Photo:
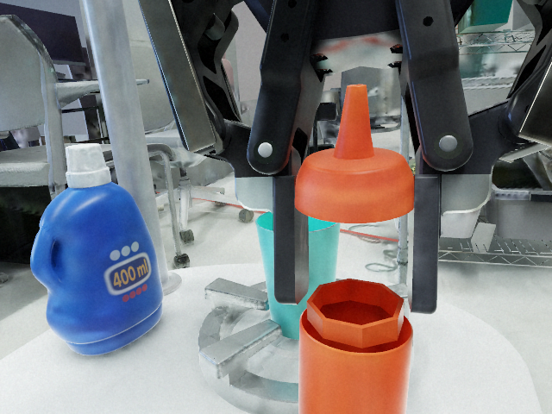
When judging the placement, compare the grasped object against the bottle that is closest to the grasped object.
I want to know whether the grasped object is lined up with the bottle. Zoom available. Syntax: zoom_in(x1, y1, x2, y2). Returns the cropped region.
zoom_in(212, 60, 552, 400)
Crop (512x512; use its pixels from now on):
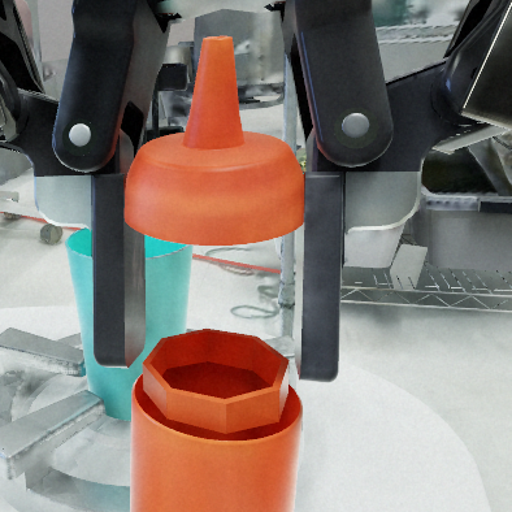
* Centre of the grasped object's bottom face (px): (212, 210)
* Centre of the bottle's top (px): (214, 361)
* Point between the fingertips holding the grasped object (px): (212, 365)
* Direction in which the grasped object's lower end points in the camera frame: [0.09, 0.92, 0.38]
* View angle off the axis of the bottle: 60 degrees
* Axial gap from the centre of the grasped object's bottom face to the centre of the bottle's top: 31 mm
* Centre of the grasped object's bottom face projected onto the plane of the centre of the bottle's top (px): (212, 352)
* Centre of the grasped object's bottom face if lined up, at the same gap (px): (214, 215)
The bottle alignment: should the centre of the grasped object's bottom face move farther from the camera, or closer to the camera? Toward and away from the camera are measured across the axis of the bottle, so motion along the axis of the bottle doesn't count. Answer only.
Closer
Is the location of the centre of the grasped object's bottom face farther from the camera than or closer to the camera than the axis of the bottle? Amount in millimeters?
Farther, 4 mm
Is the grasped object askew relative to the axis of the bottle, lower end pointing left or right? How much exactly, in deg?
Right, 1 degree
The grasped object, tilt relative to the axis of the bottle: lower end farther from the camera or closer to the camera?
Farther
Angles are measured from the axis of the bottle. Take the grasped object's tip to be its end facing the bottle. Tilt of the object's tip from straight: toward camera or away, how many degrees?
Away, 6°
